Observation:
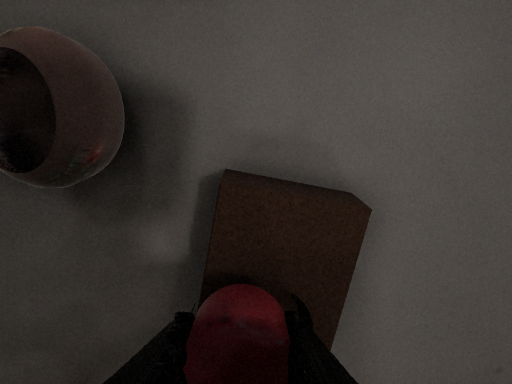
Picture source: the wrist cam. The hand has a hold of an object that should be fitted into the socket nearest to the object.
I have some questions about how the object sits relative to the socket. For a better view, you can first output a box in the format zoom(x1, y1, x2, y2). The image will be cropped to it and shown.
zoom(150, 154, 380, 384)
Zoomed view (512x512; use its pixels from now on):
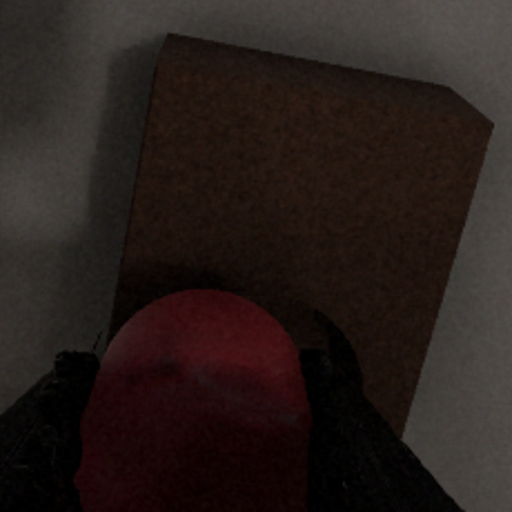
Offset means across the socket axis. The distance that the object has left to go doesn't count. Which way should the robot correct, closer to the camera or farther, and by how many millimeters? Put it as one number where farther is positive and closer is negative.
+7 mm
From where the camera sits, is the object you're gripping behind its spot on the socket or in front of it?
In front
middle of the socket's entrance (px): (260, 406)
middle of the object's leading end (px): (198, 409)
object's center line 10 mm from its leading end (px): (194, 466)
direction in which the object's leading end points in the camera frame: [0.00, -0.23, 0.97]
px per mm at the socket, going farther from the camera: 5.9
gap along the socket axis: 10 mm
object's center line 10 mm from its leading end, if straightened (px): (195, 467)
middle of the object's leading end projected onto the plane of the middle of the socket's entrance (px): (201, 362)
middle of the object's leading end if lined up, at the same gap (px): (263, 457)
